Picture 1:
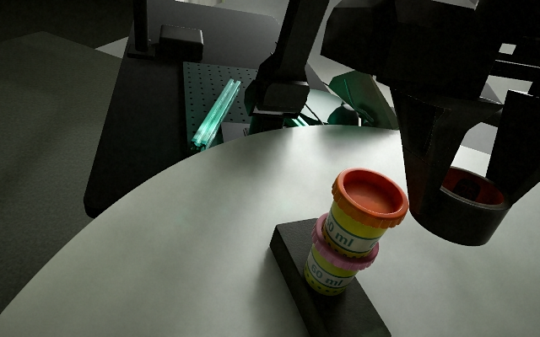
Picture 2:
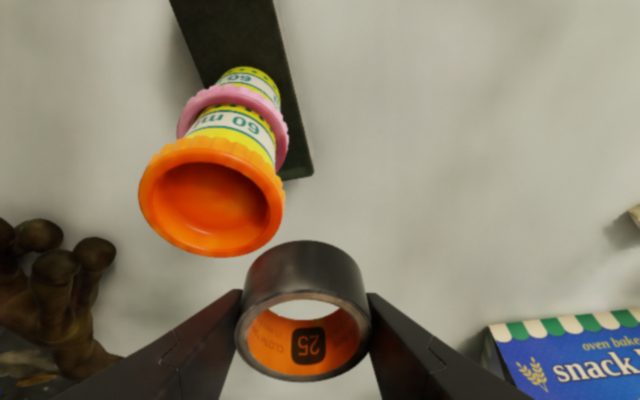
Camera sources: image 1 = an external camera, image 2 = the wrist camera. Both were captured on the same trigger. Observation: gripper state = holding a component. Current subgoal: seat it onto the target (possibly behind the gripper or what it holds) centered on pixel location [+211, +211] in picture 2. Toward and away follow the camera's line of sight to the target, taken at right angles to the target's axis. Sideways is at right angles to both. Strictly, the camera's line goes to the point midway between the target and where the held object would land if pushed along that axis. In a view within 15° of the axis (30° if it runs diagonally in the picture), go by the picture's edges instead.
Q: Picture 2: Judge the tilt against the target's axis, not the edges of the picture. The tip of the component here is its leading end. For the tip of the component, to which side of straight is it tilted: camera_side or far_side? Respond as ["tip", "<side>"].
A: ["tip", "far_side"]
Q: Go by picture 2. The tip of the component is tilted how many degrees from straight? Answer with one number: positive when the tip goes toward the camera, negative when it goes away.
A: -9°
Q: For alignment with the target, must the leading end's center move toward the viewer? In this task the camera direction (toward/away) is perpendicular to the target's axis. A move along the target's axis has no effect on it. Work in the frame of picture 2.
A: Yes
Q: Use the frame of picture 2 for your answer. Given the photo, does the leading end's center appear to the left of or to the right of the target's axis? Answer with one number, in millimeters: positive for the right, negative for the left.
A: 37.7
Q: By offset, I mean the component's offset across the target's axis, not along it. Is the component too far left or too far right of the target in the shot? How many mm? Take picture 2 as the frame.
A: Right, 37.7 mm
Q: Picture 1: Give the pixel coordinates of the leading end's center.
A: (447, 219)
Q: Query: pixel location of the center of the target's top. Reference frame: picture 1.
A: (372, 190)
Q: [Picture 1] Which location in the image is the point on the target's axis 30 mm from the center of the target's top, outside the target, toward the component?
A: (392, 154)
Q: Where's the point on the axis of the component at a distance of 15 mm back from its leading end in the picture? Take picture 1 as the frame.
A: (458, 199)
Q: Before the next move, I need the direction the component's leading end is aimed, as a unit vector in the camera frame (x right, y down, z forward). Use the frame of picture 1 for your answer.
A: [-0.17, 0.86, 0.49]
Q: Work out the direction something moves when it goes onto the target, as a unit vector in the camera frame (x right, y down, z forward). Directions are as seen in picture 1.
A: [-0.20, 0.76, 0.61]
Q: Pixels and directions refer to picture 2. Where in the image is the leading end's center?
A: (304, 286)
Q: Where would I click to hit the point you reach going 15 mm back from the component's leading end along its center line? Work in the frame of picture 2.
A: (303, 316)
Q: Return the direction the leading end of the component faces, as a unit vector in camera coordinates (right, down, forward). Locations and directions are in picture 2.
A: [-0.02, -0.49, 0.87]
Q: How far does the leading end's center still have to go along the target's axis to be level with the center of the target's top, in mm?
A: 8.2 mm
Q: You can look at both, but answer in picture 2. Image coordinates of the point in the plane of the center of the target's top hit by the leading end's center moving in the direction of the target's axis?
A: (304, 270)
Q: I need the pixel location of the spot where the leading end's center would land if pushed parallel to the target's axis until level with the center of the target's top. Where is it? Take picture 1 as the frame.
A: (440, 228)
